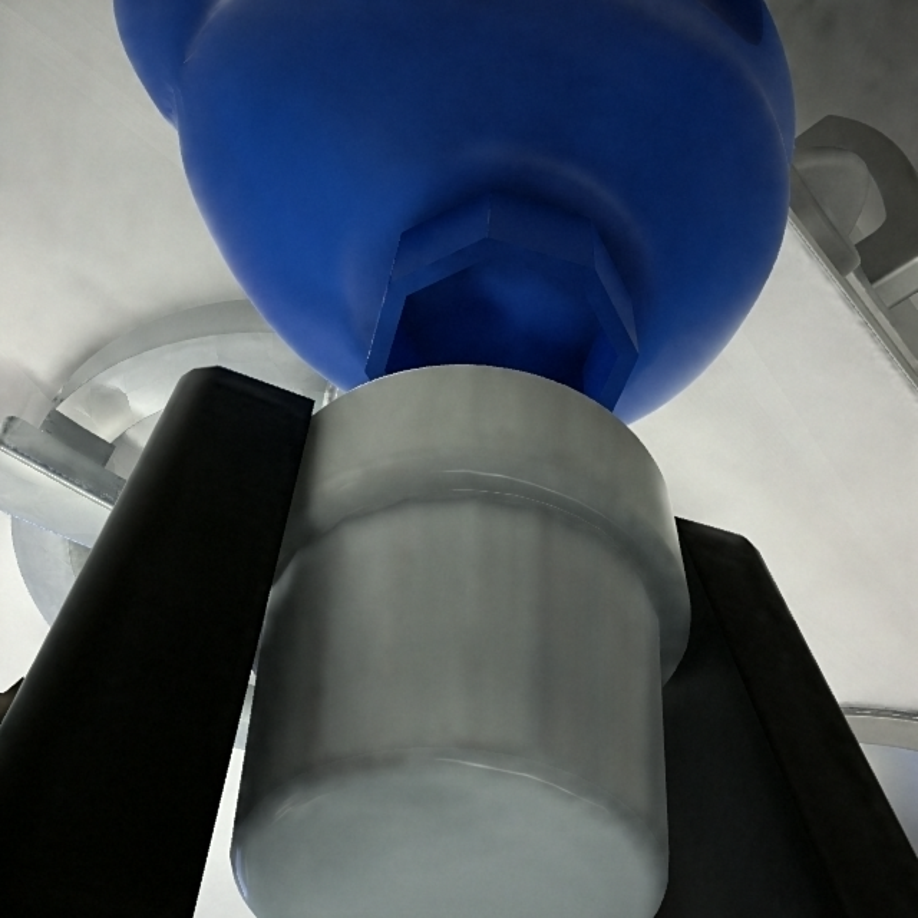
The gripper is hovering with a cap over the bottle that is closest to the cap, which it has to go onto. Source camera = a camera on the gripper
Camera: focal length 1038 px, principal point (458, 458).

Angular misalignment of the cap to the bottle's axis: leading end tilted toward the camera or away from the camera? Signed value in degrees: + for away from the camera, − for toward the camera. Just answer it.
0.4

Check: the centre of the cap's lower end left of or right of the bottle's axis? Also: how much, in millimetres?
left, 2 mm

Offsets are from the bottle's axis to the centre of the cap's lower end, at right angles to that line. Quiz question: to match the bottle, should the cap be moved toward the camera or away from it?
Toward it

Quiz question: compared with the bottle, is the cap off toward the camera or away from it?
Away from it
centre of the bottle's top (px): (500, 364)
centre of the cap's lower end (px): (466, 533)
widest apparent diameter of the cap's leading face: 409 px
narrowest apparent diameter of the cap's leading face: 309 px
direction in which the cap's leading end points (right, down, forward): [0.05, -0.60, 0.80]
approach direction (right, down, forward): [0.05, -0.61, 0.79]

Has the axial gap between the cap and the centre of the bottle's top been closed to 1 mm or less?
no
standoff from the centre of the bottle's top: 16 mm
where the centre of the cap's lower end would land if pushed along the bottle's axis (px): (476, 387)
